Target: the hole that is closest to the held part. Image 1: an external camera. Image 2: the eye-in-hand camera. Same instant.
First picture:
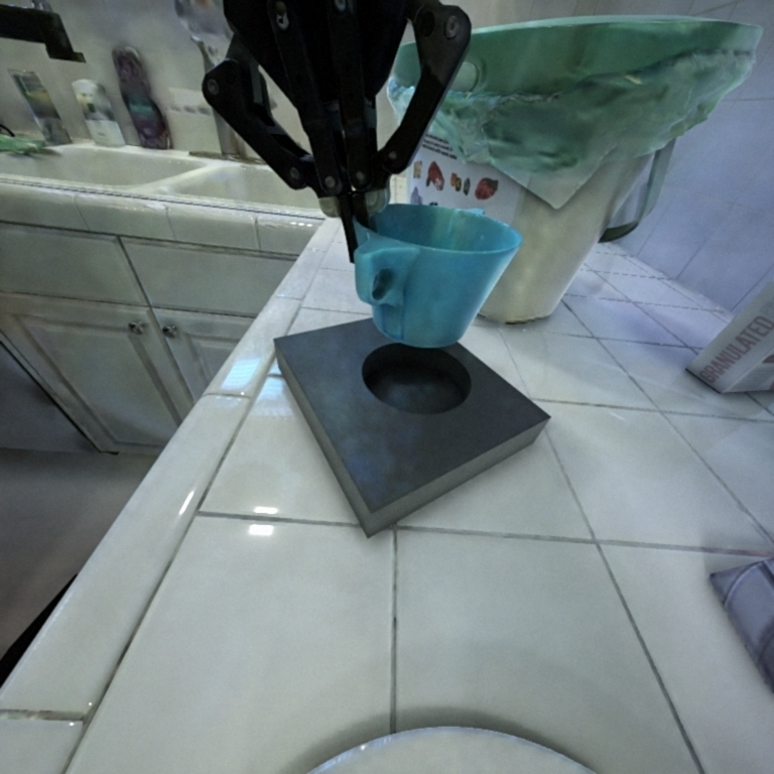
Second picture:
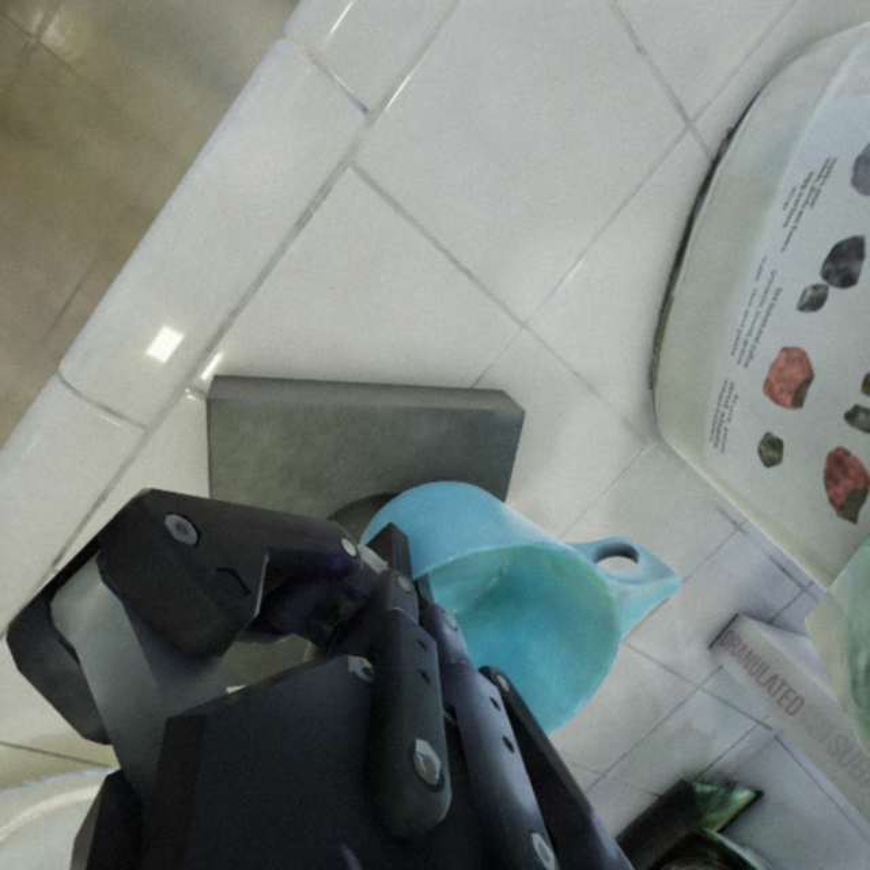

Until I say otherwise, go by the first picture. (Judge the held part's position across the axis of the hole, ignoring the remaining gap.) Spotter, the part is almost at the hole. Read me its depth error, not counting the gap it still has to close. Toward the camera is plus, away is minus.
-29 mm
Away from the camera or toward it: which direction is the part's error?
Away from the camera.
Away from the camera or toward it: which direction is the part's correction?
Toward the camera.
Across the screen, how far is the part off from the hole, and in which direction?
6 mm to the left
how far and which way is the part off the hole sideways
6 mm left
